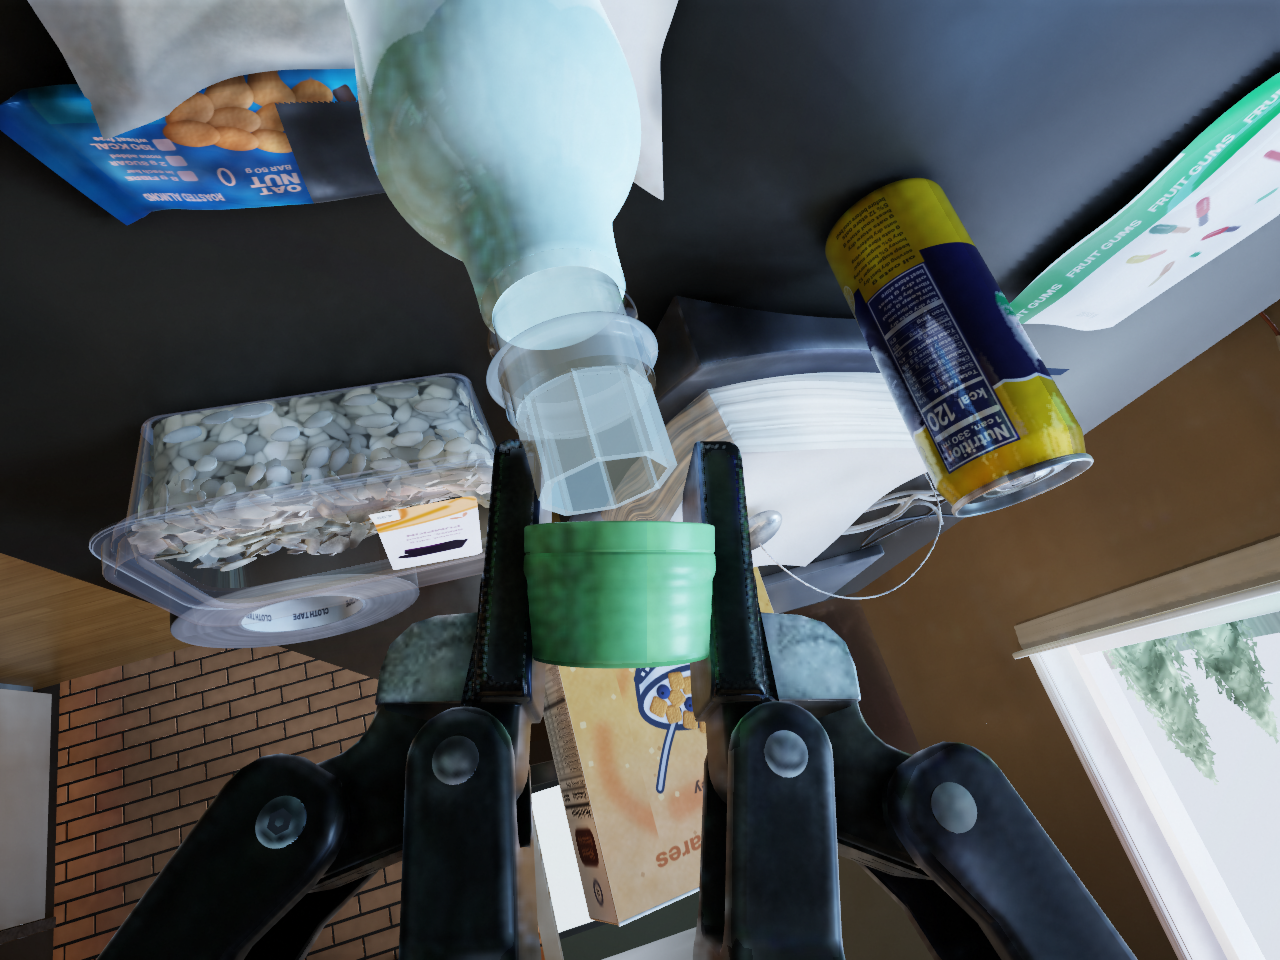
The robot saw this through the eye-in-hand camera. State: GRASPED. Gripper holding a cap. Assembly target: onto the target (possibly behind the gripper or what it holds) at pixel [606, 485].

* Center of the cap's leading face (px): [619, 526]
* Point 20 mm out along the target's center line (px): [645, 622]
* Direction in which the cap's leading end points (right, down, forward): [-0.01, -0.99, 0.13]
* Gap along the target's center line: 6.6 mm
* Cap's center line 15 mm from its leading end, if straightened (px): [649, 633]
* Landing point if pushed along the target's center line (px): [607, 483]
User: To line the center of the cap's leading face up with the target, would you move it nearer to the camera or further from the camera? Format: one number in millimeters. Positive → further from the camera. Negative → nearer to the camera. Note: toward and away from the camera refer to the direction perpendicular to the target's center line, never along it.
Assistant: 0.6
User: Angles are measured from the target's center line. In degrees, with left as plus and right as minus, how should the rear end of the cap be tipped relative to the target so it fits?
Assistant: -16°
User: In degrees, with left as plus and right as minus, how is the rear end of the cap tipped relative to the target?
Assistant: +16°
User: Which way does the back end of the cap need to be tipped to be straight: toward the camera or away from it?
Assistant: The back end needs to be tipped toward the camera.
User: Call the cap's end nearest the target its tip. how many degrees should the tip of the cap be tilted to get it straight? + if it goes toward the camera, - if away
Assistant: -14°
